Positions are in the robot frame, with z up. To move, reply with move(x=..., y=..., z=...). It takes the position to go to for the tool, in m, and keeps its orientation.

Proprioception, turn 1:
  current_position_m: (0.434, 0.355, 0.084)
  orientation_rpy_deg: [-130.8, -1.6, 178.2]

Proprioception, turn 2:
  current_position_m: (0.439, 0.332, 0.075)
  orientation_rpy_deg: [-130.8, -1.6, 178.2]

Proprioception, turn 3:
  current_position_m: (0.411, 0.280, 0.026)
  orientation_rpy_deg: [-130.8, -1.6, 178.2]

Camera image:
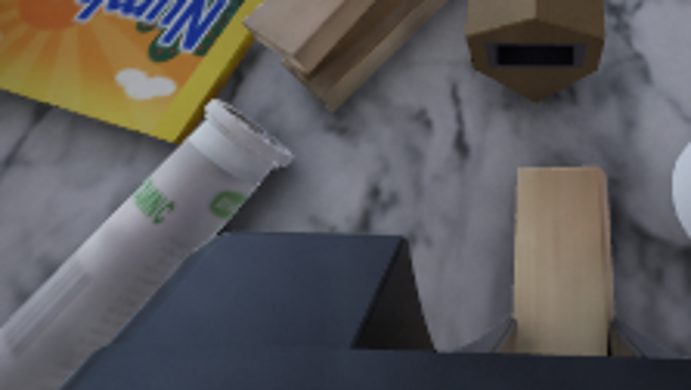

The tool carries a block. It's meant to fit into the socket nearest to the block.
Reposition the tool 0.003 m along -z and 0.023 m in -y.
move(x=0.411, y=0.257, z=0.023)
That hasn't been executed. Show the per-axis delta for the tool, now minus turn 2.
(-0.028, -0.052, -0.049)
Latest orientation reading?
[-130.8, -1.6, 178.2]
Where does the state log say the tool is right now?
(0.411, 0.280, 0.026)
